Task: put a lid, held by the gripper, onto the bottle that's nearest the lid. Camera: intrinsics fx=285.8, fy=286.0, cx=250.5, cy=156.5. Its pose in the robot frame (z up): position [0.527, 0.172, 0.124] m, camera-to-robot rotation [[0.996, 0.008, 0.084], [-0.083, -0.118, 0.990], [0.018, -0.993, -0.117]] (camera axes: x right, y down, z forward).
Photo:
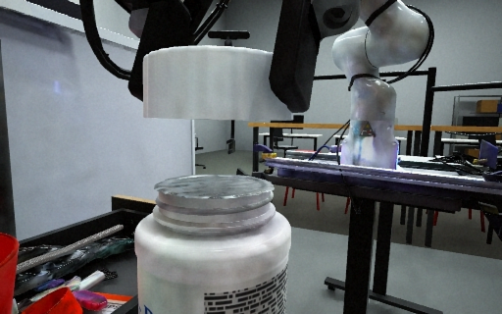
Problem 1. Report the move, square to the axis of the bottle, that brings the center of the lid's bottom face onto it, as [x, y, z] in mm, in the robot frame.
[-1.2, -5.0, 0.0]

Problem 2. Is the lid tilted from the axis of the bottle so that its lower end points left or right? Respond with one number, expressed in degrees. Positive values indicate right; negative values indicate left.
0

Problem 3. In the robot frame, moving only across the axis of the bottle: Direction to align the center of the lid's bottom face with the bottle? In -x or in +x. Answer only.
-x

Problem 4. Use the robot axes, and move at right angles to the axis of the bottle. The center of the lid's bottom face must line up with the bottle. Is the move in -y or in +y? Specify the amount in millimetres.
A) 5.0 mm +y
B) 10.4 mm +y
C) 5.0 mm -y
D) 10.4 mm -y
C

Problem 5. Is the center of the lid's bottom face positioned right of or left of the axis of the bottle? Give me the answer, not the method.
Right

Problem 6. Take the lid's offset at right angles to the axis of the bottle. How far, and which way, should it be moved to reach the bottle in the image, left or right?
1.4 mm left

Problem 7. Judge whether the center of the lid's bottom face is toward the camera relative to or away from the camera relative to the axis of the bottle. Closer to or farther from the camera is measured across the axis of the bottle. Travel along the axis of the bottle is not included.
Away

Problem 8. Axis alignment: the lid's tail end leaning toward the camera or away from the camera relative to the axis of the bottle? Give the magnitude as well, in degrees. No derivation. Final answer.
1° toward
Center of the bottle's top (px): (216, 182)
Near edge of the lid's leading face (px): (220, 119)
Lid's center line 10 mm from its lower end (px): (220, 89)
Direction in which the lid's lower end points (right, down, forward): [-0.02, 0.99, 0.14]
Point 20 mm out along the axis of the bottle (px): (216, 124)
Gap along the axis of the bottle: 22.0 mm
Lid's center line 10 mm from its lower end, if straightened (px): (220, 89)
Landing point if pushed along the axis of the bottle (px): (219, 179)
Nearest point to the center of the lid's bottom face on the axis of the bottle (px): (216, 118)
